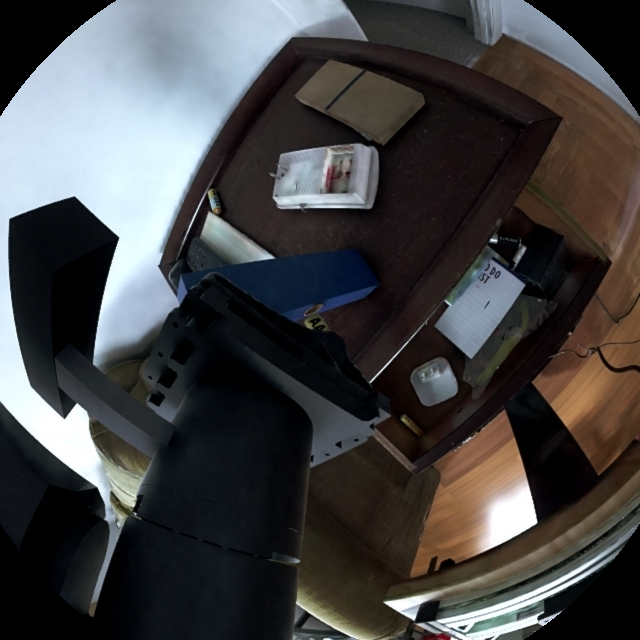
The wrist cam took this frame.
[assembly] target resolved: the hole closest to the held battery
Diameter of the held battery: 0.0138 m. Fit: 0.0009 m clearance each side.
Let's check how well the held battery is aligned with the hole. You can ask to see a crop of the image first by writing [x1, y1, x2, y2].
[260, 270, 360, 370]
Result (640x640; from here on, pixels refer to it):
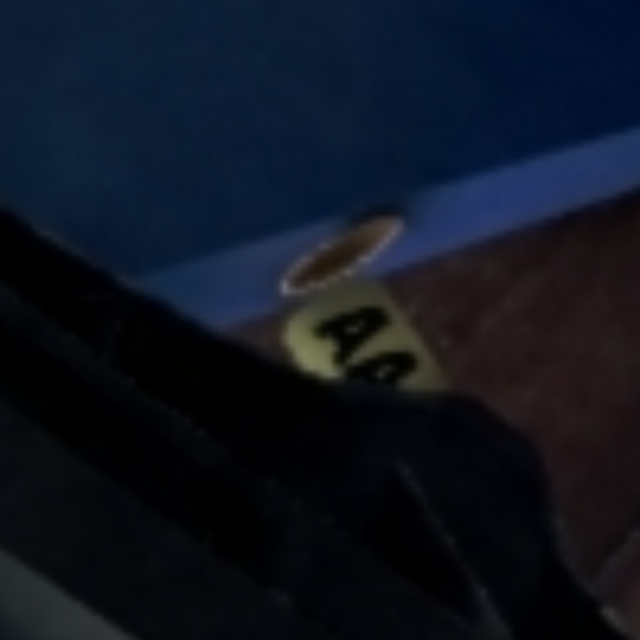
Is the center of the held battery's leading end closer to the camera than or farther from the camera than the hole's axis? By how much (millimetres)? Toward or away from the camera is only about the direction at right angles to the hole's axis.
Can't tell exactly from this view: somewhere between 15.0 mm closer and 1.0 mm closer. A closer look or another angle would help.
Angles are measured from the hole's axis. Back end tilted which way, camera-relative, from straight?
Toward the camera.
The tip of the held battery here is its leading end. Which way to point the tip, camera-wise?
Toward the camera.
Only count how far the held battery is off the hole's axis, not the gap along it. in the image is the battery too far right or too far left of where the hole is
too far left
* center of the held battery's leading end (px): [329, 306]
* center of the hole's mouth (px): [341, 256]
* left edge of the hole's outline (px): [288, 287]
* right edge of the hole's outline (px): [394, 225]
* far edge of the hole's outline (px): [348, 268]
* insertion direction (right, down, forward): [-0.50, -0.84, 0.20]
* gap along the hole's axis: 5.8 mm
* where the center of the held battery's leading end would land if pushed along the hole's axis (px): [307, 267]
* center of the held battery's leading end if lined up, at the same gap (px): [364, 294]
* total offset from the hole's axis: 5.9 mm
